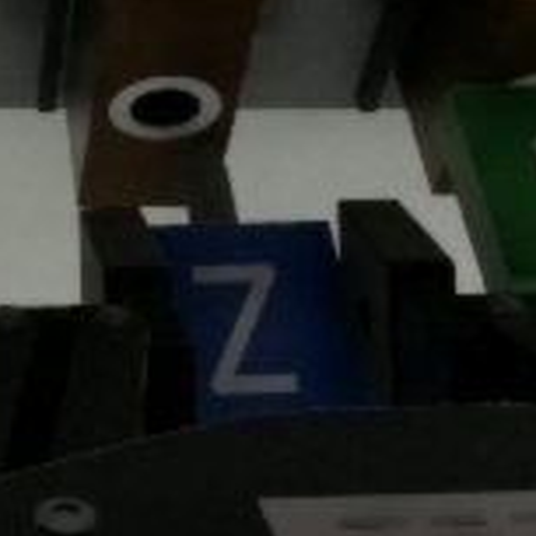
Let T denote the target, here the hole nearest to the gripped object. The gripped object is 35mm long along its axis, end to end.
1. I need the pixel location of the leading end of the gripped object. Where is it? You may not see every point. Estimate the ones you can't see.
(199, 150)

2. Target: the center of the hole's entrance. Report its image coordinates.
(165, 108)

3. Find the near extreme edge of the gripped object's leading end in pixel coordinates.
(198, 141)

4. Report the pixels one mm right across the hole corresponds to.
8.0

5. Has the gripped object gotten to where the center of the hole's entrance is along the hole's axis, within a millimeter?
Yes

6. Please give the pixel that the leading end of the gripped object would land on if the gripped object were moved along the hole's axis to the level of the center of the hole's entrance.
(198, 143)

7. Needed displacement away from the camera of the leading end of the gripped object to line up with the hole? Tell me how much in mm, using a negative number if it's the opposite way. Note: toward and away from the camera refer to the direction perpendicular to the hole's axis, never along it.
-9.1

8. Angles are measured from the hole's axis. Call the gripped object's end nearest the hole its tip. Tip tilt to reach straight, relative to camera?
5° away from the camera.

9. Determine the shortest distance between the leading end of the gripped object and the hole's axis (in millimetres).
9.7 mm
